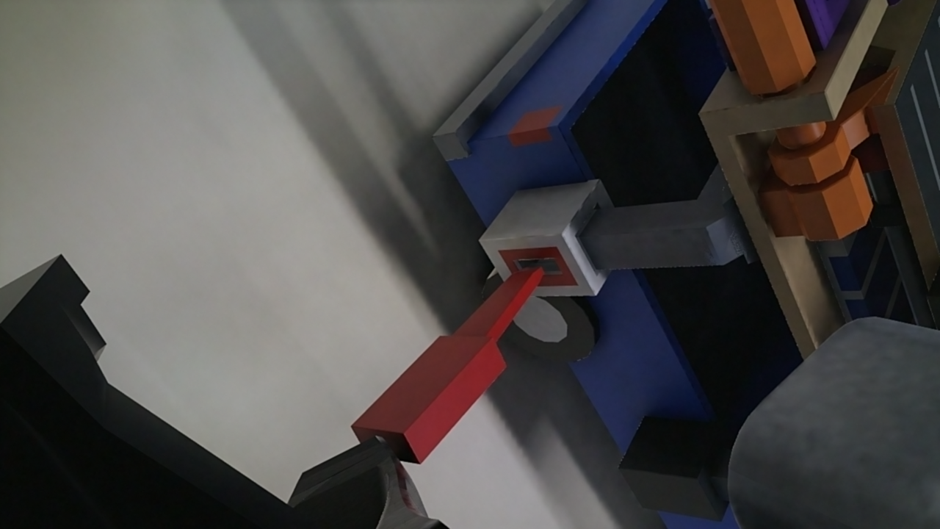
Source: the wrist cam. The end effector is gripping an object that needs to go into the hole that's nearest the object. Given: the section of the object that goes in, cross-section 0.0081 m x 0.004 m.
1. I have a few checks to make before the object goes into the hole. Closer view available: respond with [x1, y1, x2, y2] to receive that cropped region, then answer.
[480, 220, 620, 360]
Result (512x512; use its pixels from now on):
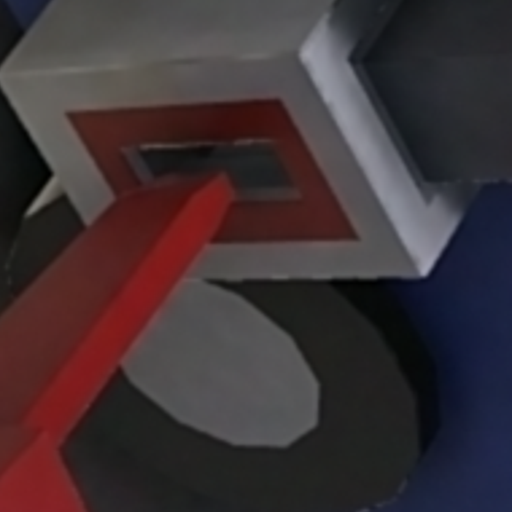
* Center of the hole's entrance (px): [210, 174]
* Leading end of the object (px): [199, 182]
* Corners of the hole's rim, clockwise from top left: [127, 152], [267, 145], [295, 197], [156, 202]
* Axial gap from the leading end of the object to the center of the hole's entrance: 1 mm
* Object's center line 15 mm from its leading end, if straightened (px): [103, 315]
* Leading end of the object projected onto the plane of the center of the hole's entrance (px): [207, 170]
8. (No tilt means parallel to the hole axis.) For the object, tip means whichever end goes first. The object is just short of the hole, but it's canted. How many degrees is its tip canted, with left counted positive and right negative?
-6°
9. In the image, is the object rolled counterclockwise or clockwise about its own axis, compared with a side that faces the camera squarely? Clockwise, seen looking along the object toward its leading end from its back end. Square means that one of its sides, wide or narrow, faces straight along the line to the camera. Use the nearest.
Clockwise
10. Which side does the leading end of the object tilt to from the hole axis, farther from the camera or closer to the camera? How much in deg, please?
5 degrees farther
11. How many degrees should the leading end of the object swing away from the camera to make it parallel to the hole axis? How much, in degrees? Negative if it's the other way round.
-5
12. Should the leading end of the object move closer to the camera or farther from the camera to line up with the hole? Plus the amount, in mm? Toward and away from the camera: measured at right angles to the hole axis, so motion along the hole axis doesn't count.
0 mm
